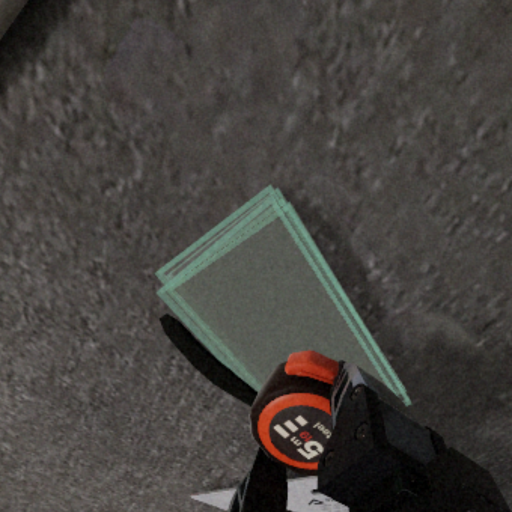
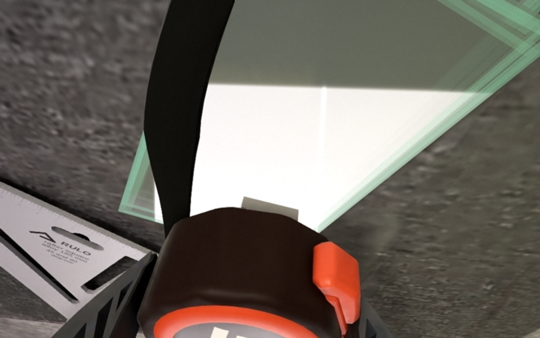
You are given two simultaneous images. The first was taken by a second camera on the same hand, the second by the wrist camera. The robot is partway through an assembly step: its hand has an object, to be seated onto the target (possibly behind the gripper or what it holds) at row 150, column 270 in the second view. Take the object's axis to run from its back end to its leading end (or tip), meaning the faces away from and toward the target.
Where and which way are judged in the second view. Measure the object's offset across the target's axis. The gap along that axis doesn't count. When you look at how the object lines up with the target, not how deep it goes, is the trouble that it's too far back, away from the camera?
No

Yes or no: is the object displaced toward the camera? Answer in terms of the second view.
Yes

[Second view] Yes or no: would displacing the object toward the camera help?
No

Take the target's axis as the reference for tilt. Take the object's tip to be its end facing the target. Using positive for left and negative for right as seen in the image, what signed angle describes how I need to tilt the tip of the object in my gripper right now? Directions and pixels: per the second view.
2°

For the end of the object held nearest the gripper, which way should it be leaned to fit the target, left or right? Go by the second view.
right

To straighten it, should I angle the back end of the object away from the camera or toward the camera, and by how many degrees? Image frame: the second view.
Away from the camera, 7 degrees

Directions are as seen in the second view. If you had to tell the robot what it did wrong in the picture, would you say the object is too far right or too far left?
I'd say it's too far left.

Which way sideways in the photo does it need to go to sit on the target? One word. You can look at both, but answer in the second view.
right

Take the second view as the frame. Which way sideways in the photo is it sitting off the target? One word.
left
